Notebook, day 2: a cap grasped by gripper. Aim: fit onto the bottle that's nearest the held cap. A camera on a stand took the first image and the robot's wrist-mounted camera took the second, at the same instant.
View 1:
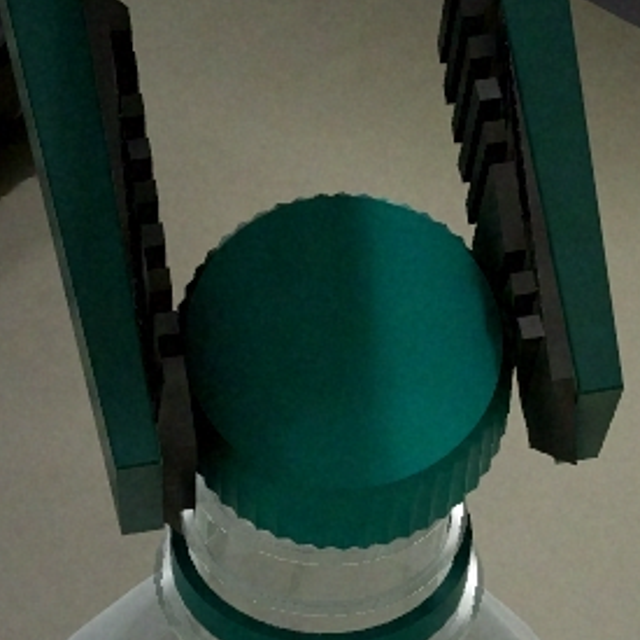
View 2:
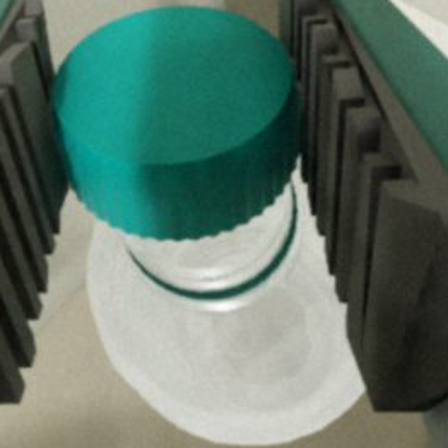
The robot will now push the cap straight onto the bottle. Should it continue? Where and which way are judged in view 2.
No. Tilt the cap's top 11° to the left and 18° toward the viewer, pivoting on its lower end. Move the cap 2.8 mm toward the viewer. Then guide it straight on.
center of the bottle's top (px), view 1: [326, 450]
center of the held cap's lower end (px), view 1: [341, 391]
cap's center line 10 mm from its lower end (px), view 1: [343, 348]
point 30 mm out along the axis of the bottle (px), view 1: [339, 224]
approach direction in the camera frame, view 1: [-0.07, 0.69, 0.72]
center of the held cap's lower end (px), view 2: [177, 138]
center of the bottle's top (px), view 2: [194, 181]
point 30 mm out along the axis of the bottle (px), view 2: [155, 95]
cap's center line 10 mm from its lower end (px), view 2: [169, 84]
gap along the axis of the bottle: 10.9 mm
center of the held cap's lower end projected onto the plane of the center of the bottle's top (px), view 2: [188, 164]
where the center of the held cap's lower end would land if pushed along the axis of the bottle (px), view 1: [336, 470]
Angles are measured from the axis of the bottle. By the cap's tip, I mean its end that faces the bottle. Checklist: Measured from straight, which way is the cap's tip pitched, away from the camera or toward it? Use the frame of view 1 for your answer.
The tip is pitched 21° away from the camera.
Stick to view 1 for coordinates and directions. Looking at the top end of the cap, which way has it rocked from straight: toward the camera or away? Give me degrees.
Toward the camera, 21°
